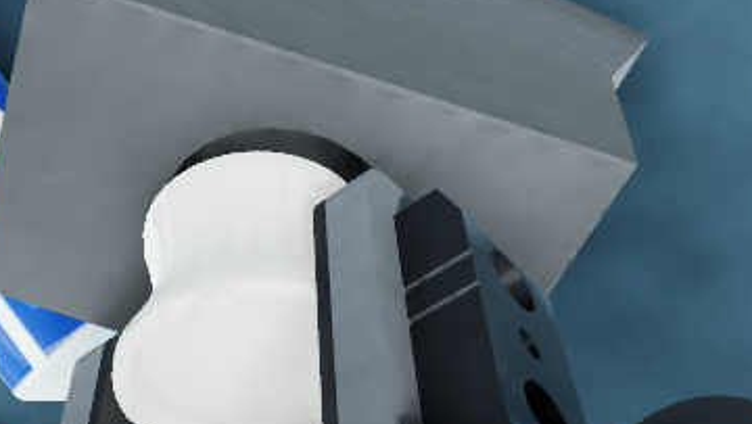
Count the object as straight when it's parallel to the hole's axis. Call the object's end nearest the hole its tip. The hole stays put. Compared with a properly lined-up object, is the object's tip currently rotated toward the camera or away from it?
The tip is rotated 5° toward the camera.

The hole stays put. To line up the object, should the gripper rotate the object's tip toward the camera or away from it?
Rotate the tip 5° away from the camera.

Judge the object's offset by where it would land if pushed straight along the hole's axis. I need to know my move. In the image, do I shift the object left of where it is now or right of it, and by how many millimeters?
Right of it, 2.3 mm

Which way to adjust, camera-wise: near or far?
Far.

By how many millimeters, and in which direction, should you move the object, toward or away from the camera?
0.6 mm away from the camera

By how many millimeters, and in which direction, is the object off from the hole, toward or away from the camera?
0.6 mm toward the camera

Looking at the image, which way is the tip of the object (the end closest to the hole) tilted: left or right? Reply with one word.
left

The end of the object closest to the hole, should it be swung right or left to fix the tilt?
It should be swung right.

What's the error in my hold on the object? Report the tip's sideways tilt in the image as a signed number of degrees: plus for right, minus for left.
-8°
